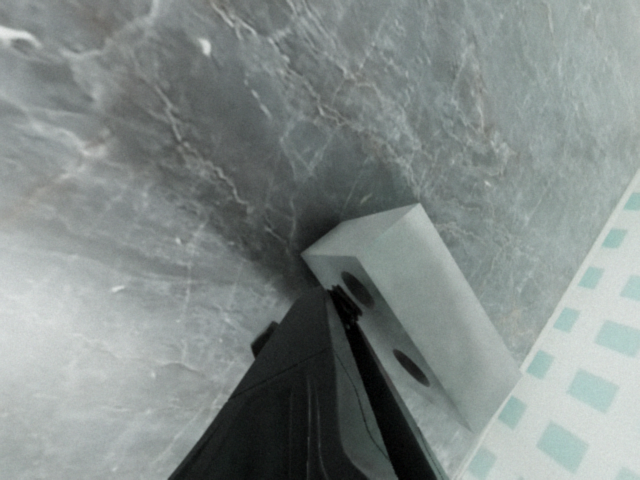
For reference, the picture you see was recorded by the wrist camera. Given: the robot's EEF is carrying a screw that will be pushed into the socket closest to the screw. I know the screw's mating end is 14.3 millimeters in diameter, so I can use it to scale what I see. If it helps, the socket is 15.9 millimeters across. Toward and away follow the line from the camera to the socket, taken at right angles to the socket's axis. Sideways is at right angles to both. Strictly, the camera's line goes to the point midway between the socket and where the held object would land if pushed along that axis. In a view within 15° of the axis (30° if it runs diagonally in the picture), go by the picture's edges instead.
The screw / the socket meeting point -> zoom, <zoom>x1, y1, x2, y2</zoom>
<zoom>330, 250, 430, 350</zoom>
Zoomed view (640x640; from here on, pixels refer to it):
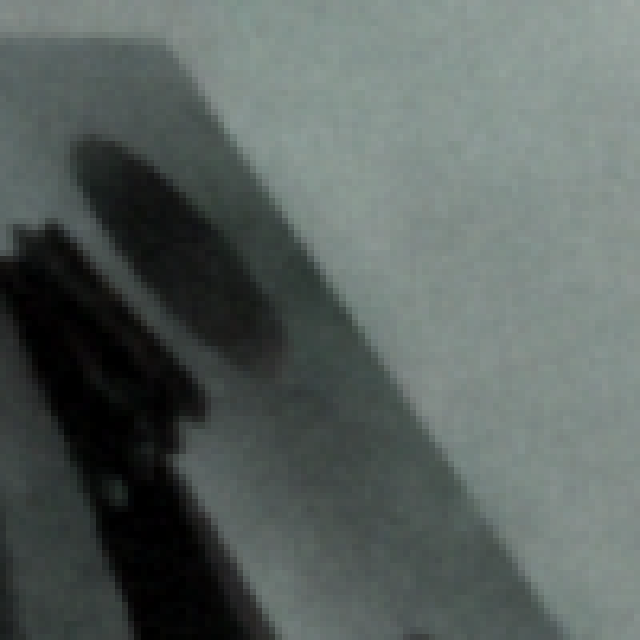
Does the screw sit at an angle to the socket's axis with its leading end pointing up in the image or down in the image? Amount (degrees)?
0°
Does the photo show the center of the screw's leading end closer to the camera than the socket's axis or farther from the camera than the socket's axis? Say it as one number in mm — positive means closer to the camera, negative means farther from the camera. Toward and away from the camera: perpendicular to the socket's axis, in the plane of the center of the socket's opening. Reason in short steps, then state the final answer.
Leading end at [132, 307], socket at [176, 257]
Gap along the axis ≈ 2.8 mm
Pushed straight in, it lands at [172, 272]
Its miss has a component of 12.4 px farther from the camera
Scale that way ≈ 5.5 px/mm
Offset = 12.4 / 5.5 = 2.3 mm
Answer: -2.3
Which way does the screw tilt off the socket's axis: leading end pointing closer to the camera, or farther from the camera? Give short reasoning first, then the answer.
If it were straight, the screw would be seen about 76° from end-on
It's seen about 91° from end-on
Its tail end leans 91 - 76 = 15° farther from the camera, so its leading end points closer to the camera
Answer: Closer
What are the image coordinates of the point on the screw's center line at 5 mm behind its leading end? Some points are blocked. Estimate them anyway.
[60, 373]
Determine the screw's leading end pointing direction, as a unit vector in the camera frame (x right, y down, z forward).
[0.75, -0.66, 0.04]
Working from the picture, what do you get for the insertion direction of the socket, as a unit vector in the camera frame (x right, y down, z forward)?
[0.76, -0.58, 0.29]
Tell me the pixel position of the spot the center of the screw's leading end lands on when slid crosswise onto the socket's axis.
[135, 293]
